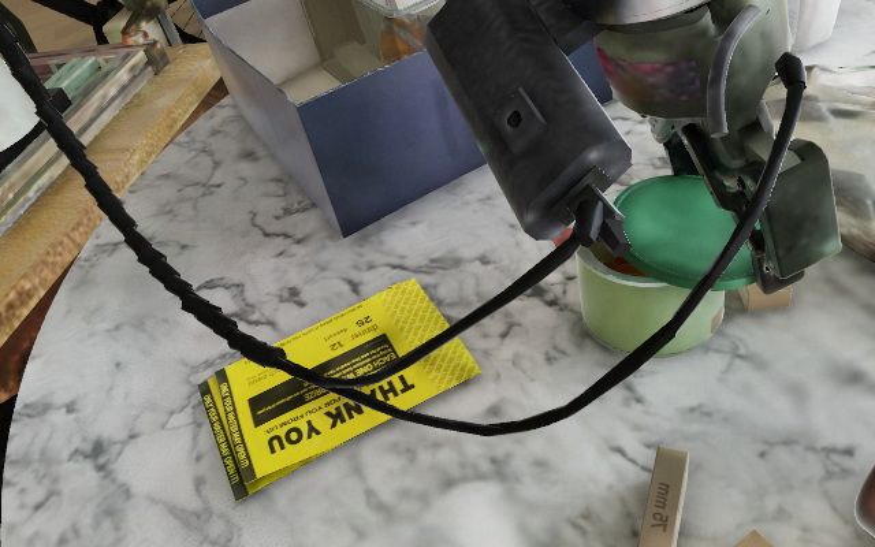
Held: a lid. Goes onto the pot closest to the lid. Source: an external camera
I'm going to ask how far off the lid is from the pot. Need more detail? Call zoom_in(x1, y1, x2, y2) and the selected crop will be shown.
zoom_in(455, 50, 875, 470)
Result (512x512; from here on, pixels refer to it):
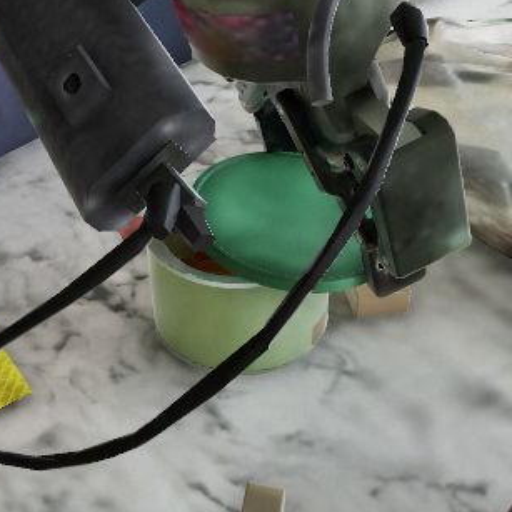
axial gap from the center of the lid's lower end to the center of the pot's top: 9.5 mm
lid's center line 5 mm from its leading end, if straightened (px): (289,213)
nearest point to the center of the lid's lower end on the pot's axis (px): (237,203)
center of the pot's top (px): (237,219)
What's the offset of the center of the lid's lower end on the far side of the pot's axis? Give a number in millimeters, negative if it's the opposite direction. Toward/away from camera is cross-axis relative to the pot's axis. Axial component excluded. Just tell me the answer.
-12.9
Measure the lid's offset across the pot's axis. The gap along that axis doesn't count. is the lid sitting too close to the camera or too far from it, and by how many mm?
too close to the camera, 12.9 mm
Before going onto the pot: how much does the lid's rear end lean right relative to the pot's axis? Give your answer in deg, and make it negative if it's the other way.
10
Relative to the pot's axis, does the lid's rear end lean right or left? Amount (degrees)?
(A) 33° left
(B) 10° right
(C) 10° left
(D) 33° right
B
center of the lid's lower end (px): (288,221)
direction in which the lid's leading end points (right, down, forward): [0.02, 0.72, 0.69]
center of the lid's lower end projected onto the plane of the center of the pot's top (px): (288,238)
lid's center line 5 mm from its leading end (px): (291,213)
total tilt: 10°
